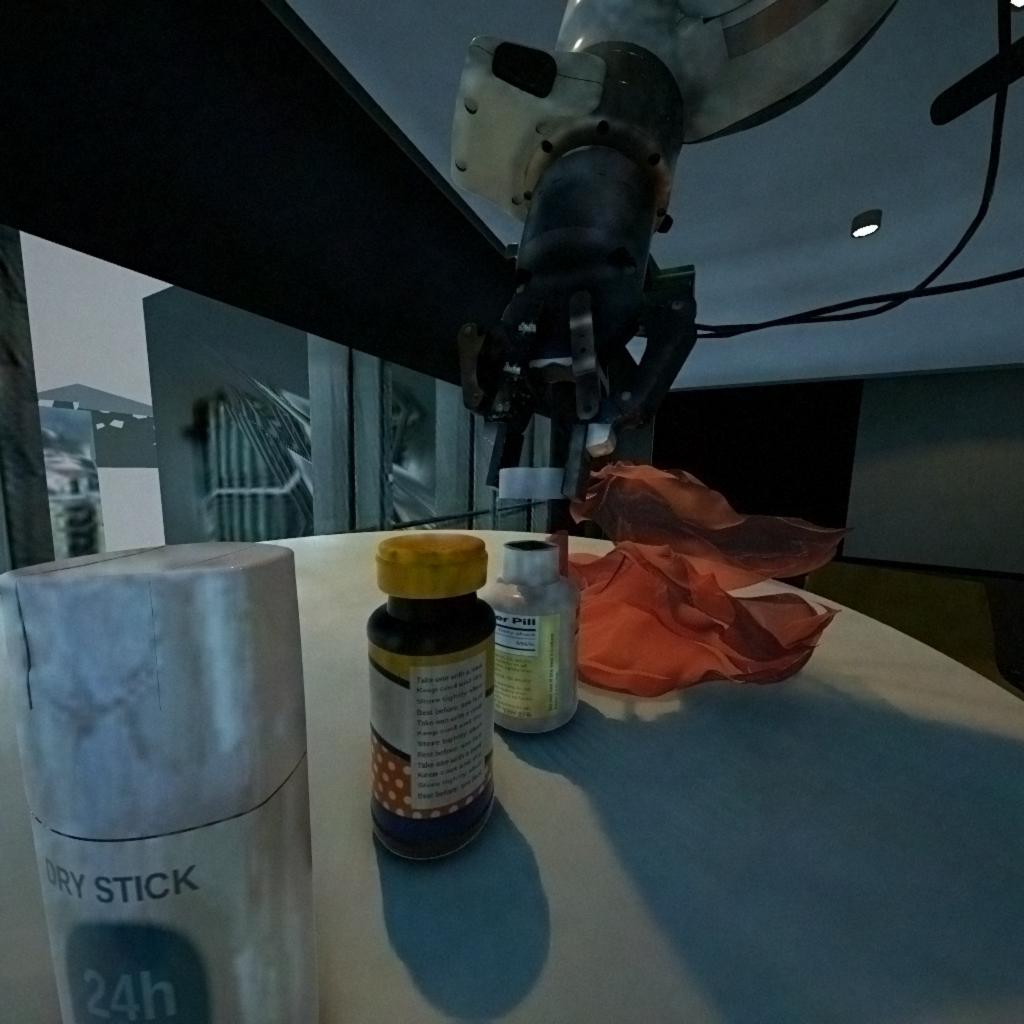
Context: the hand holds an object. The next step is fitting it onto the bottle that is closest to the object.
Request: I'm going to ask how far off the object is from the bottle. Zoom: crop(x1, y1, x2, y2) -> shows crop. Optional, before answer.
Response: crop(450, 450, 580, 580)
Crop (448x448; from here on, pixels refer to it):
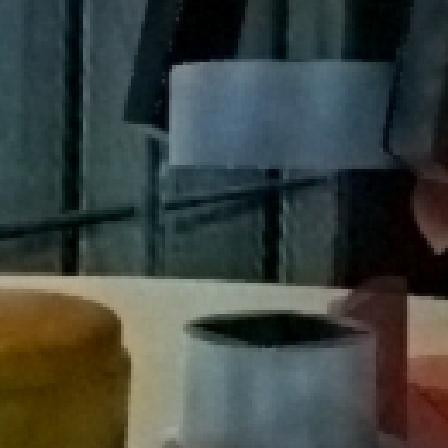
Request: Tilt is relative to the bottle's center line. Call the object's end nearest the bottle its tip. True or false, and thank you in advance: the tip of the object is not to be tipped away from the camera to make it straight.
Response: False
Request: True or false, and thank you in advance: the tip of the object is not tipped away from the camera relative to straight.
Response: True
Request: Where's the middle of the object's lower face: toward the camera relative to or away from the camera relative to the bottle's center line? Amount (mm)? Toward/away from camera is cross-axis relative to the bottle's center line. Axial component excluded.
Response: Hard to tell from this view: somewhere between 7.0 mm toward and 6.0 mm away. A closer look or another angle would help.
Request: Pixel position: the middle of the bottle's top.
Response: [278, 329]
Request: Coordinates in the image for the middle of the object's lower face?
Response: [293, 167]
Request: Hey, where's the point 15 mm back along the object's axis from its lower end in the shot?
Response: [294, 73]
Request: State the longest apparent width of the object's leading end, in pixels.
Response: 248 px
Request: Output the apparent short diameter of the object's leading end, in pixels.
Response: 1 px
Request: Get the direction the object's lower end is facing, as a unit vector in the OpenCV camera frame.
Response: [-0.01, 1.00, 0.04]
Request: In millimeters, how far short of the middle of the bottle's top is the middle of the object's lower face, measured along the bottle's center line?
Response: 25.8 mm
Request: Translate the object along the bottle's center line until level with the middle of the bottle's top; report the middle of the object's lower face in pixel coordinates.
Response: [290, 327]
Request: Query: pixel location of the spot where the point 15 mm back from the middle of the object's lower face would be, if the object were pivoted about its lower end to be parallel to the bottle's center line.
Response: [295, 72]
